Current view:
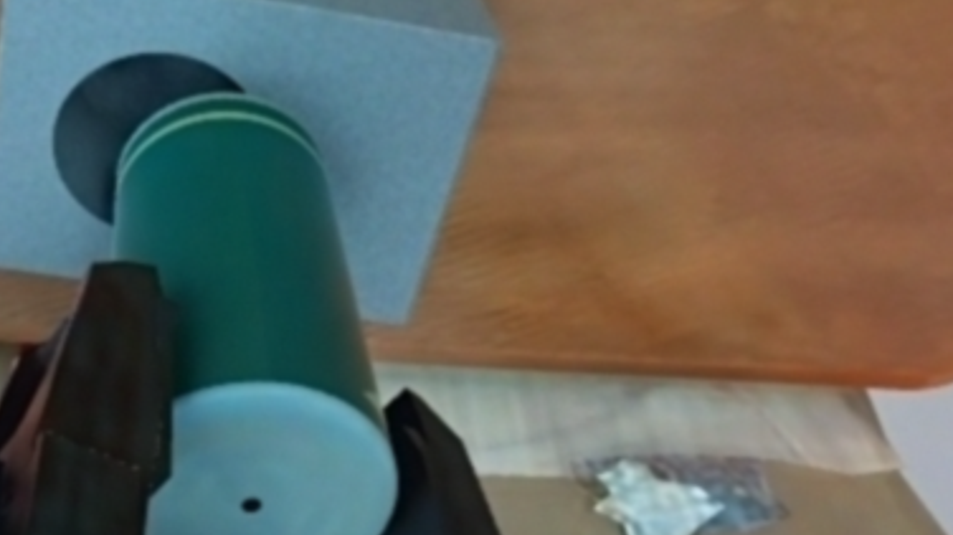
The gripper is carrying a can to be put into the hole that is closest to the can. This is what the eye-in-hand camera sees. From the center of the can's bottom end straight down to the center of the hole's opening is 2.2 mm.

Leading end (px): (221, 181)
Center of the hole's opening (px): (159, 148)
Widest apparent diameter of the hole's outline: 213 px
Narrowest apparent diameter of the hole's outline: 183 px
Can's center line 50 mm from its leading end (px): (236, 361)
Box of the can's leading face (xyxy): [116, 90, 324, 265]
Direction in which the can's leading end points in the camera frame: [-0.07, -0.49, 0.87]
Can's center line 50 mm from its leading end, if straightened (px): (223, 356)
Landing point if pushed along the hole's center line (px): (221, 175)
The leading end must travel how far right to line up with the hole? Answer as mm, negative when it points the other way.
-12.1
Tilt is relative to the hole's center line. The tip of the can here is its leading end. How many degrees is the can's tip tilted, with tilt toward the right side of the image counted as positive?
-2°
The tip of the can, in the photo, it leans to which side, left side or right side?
left
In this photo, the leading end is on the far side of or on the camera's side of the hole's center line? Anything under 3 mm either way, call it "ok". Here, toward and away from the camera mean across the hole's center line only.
Far side
